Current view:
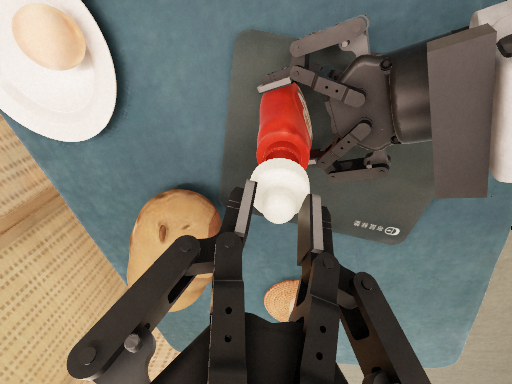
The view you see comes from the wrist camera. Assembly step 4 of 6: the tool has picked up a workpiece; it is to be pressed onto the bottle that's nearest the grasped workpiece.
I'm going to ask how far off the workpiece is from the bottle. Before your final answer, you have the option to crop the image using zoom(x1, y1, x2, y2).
zoom(200, 120, 330, 250)
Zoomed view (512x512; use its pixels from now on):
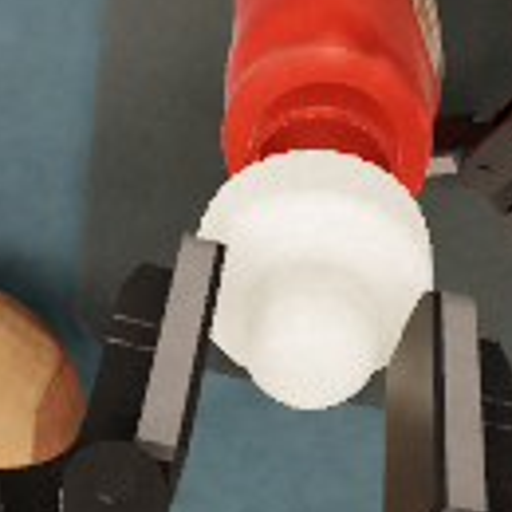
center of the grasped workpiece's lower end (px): (312, 251)

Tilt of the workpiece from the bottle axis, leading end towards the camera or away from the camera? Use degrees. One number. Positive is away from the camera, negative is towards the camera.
-1.9
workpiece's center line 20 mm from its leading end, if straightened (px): (303, 319)
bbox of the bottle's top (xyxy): [242, 105, 401, 247]
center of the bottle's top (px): (320, 179)
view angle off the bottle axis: 27.0 degrees
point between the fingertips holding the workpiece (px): (309, 332)
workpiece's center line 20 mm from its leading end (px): (310, 323)
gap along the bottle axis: 27 mm

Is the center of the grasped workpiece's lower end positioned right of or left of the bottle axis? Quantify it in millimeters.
0 mm
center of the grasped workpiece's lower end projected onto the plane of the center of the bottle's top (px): (321, 180)
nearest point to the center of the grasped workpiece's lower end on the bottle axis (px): (312, 251)

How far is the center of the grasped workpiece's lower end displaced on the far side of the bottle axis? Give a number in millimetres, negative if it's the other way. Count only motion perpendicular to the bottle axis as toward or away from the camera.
0
